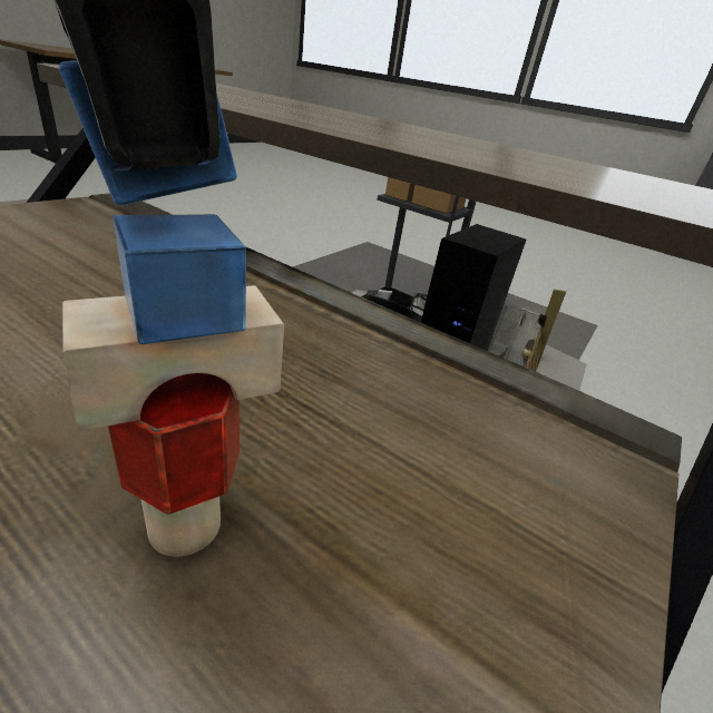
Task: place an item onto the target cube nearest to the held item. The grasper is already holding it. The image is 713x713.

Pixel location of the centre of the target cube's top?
[177, 229]
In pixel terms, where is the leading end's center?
[171, 182]
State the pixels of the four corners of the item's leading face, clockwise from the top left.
[109, 184], [215, 163], [239, 180], [114, 208]
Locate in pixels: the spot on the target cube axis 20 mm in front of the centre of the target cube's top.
[171, 152]
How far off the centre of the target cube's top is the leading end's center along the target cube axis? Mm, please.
11.2 mm
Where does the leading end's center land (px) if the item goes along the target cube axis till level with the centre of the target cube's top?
[174, 223]
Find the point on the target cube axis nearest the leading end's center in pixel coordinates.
[174, 188]
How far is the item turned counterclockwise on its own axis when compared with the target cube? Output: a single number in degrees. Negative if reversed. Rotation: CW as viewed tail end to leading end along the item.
-1.7
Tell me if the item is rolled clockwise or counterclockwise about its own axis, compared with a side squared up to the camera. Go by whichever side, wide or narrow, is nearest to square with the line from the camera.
counterclockwise
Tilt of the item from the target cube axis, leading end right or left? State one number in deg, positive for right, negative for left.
13.8
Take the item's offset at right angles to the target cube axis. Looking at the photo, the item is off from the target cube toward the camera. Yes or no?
No
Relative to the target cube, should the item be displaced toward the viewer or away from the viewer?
Toward the viewer
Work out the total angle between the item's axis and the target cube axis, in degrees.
13.9 degrees
